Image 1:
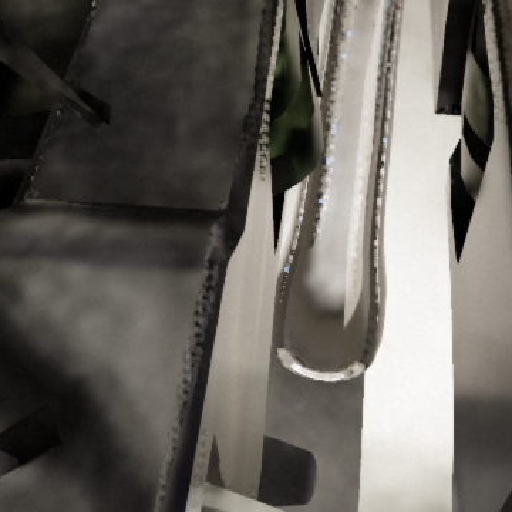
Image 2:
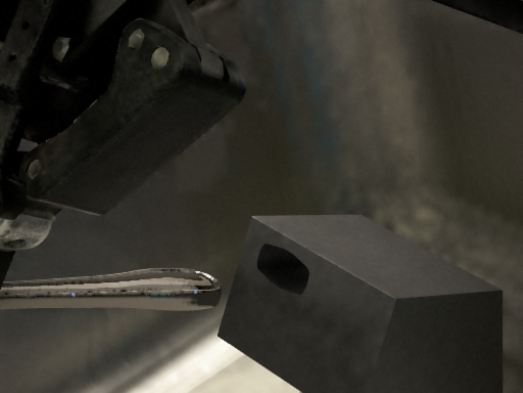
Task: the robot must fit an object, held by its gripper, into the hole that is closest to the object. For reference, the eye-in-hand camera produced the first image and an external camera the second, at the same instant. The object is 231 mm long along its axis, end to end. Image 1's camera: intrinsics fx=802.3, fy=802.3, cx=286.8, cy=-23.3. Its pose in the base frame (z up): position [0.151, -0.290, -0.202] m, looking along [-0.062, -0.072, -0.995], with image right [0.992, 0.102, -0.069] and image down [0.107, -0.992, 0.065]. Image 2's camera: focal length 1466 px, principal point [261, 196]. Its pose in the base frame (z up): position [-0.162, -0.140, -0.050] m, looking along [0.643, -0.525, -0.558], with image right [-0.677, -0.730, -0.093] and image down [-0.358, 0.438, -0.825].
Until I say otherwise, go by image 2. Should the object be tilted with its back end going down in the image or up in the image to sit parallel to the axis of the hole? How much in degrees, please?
1 degree down

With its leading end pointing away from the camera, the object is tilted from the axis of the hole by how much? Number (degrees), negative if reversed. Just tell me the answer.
1

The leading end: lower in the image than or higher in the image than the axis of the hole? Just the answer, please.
Lower

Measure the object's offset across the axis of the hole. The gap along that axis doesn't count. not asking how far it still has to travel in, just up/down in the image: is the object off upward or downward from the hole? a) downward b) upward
a

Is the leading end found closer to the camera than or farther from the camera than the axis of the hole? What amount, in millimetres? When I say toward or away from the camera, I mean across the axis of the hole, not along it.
14.0 mm farther

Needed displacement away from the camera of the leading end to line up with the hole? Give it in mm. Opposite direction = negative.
-14.0
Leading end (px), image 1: [320, 364]
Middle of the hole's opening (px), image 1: [254, 468]
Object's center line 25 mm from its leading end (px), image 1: [330, 282]
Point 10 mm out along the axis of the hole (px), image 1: [256, 441]
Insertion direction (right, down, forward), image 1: [-0.06, 0.85, 0.53]
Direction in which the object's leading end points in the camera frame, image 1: [-0.05, 0.83, 0.55]
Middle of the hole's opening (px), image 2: [282, 268]
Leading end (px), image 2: [212, 287]
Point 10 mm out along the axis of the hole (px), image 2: [262, 269]
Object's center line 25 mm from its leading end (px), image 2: [158, 289]
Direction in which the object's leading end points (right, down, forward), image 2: [0.68, 0.02, 0.73]
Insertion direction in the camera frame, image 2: [0.69, 0.00, 0.73]
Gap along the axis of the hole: 20.3 mm
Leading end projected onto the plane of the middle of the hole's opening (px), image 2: [253, 284]
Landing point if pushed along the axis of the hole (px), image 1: [312, 422]
